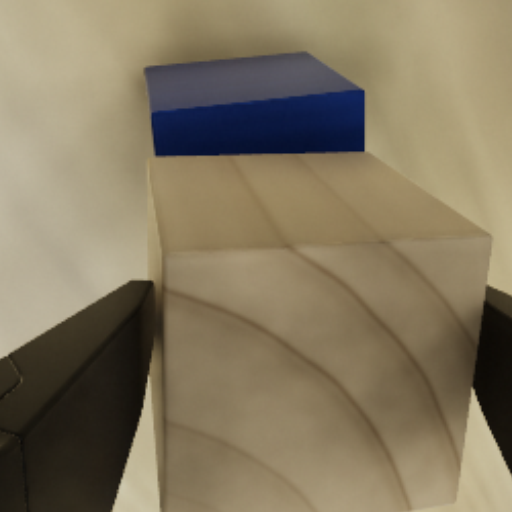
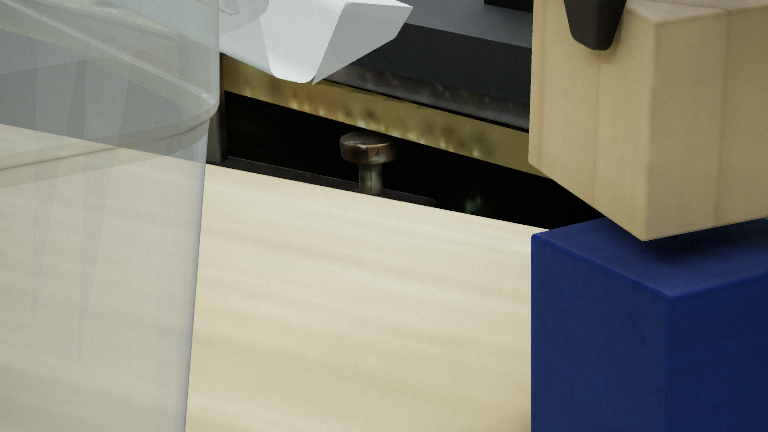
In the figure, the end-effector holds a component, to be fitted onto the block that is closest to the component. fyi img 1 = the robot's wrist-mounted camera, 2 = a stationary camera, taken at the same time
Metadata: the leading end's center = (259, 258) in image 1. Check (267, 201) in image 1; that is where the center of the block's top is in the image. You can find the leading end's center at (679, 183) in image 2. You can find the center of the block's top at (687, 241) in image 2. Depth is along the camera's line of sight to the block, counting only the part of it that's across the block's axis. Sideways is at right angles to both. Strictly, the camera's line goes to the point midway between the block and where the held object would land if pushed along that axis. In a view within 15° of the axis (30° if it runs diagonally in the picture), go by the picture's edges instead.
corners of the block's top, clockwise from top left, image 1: (148, 112), (367, 88), (366, 276), (172, 308)
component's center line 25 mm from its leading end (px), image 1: (286, 313)
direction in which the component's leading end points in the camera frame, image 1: [-0.23, -0.25, 0.94]
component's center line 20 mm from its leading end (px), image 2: (684, 102)
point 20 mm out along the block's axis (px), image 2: (689, 157)
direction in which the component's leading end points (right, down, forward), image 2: [-0.01, 0.92, 0.39]
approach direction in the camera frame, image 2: [0.02, 0.95, 0.32]
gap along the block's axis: 10.5 mm
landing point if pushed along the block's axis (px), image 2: (678, 227)
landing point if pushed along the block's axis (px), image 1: (250, 238)

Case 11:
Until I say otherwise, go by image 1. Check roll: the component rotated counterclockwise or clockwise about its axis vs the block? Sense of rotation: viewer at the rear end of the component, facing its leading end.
clockwise

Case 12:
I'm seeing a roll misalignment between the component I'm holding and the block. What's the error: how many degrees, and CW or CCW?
6° CW

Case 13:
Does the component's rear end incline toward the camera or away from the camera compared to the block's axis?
toward

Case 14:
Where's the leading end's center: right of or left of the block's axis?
left

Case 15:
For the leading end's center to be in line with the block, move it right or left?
right

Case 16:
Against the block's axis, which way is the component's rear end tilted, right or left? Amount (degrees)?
right, 2°

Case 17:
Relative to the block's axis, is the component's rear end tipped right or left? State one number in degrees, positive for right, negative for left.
+2

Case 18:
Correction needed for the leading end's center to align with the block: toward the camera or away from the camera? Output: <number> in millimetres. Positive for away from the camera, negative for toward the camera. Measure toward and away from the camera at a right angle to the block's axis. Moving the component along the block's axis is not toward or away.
-7.3

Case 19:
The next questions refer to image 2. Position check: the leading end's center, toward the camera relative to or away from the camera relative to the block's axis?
away

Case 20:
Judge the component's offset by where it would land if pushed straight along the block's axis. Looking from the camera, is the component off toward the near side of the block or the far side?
Far side

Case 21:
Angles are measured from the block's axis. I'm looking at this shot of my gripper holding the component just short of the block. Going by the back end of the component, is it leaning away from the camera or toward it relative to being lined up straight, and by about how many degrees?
Toward the camera, 4°
